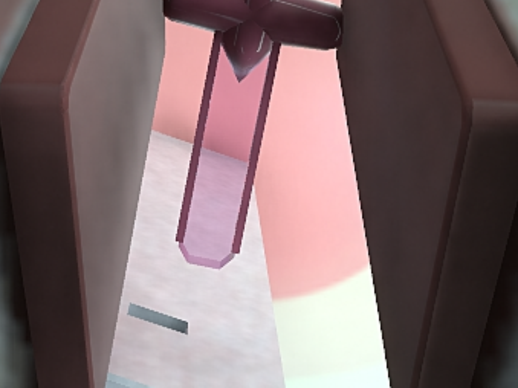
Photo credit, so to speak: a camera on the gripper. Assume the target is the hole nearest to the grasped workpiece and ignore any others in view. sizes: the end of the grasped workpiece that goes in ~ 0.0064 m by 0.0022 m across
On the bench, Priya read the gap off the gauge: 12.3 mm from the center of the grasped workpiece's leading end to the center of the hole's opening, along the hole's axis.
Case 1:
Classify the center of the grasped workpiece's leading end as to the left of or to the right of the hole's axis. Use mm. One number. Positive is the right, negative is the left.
+2.5

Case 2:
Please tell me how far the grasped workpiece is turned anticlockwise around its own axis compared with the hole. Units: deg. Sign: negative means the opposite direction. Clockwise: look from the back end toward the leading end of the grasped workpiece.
-4

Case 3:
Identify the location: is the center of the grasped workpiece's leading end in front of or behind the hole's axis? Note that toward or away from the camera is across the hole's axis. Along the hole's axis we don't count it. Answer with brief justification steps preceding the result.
Leading end at (204, 262), hole at (158, 318)
Gap along the axis ≈ 12.3 mm
Pushed straight in, it lands at (163, 370)
Its miss has a component of 46.4 px toward the viewer
Scale that way ≈ 4.73 px/mm
Offset = 46.4 / 4.73 = 9.8 mm
Answer: in front

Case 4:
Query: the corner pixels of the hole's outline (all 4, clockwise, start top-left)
(129, 302), (188, 322), (187, 334), (127, 314)

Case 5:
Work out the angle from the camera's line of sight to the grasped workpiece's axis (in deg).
66°

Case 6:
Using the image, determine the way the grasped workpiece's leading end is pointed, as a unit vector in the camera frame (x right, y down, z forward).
[-0.18, 0.97, 0.14]

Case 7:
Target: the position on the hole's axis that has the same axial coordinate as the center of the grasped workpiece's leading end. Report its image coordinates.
(194, 220)

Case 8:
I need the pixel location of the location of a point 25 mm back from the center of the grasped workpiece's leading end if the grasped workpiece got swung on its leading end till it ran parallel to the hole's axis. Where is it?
(291, 27)
